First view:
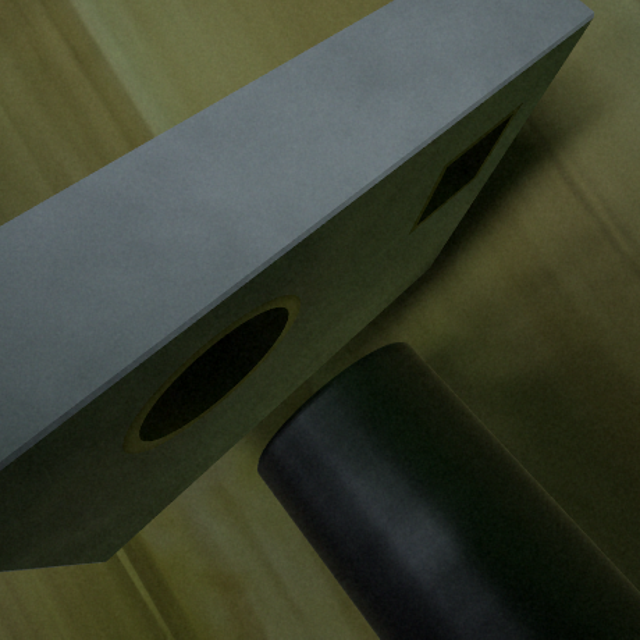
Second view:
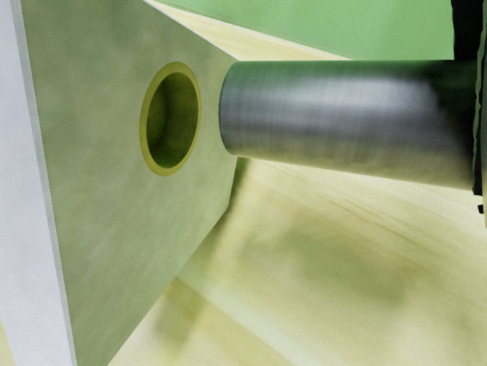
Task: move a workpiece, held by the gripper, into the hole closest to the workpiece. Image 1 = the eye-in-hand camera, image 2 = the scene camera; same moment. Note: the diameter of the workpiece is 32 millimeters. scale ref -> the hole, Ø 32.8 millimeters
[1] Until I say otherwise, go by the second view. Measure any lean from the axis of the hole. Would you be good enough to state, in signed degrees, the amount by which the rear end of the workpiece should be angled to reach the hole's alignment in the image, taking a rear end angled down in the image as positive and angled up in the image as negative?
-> +7°
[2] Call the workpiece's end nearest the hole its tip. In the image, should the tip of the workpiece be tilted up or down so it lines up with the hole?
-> up
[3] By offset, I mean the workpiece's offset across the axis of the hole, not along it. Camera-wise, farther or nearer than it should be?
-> Farther
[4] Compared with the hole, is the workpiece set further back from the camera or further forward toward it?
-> Further back
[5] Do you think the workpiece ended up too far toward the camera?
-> No
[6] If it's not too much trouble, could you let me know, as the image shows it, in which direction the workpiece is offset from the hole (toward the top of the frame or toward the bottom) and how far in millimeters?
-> Toward the top of the frame, 8.9 mm
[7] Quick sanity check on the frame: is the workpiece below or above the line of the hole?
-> Above
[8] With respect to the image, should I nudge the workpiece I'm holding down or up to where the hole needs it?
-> down
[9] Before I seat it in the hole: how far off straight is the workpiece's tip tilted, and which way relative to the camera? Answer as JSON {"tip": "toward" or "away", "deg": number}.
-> {"tip": "away", "deg": 8}
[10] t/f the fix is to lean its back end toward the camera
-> false
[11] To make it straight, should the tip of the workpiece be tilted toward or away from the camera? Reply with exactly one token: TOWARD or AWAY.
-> TOWARD
